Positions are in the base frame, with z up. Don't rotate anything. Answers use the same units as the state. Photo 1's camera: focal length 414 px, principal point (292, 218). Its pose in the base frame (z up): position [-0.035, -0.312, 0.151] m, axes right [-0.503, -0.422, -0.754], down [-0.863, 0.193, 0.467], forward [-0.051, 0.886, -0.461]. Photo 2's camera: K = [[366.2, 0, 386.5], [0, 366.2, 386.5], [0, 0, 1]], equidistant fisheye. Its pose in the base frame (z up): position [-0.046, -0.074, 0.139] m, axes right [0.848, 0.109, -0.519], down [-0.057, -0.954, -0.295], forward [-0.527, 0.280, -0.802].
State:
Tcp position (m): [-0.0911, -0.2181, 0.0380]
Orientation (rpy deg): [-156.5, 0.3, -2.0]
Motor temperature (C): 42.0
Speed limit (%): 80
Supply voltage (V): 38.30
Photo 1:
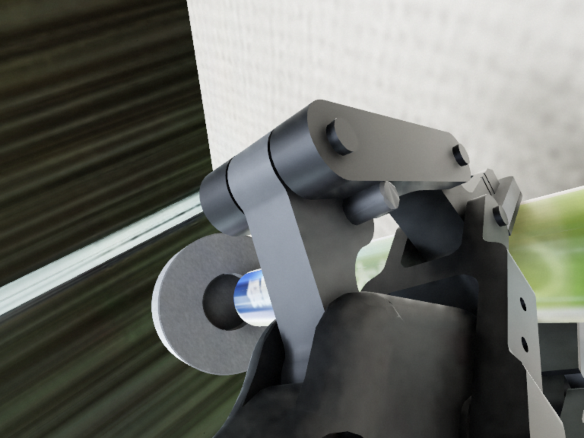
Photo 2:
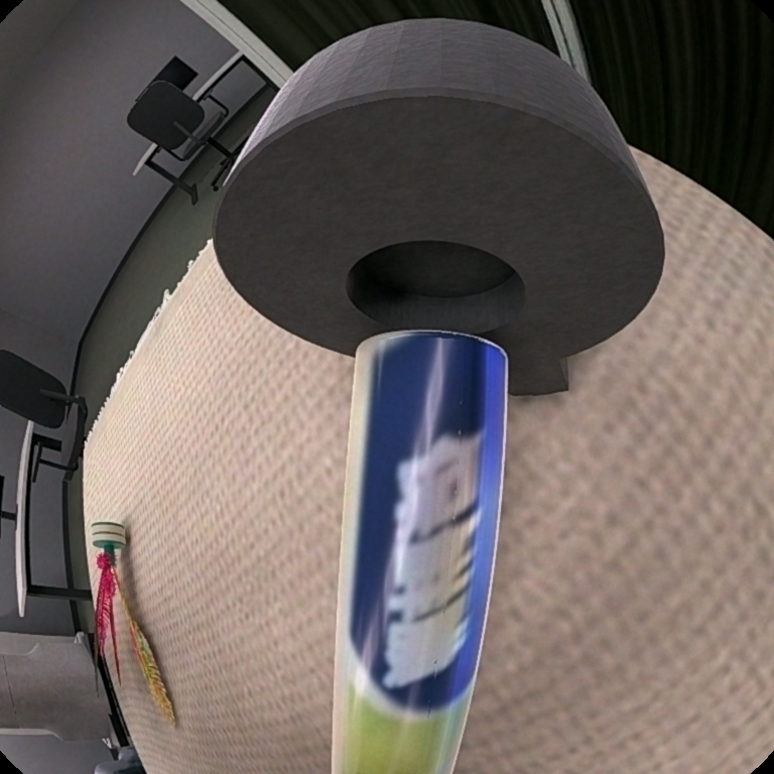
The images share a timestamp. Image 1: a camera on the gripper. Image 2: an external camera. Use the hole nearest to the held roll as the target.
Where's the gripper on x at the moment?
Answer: -0.0911 m
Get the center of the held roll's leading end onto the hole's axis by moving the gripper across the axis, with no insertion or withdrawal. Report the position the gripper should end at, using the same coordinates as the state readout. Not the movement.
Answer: [-0.0832, -0.2181, 0.0542]
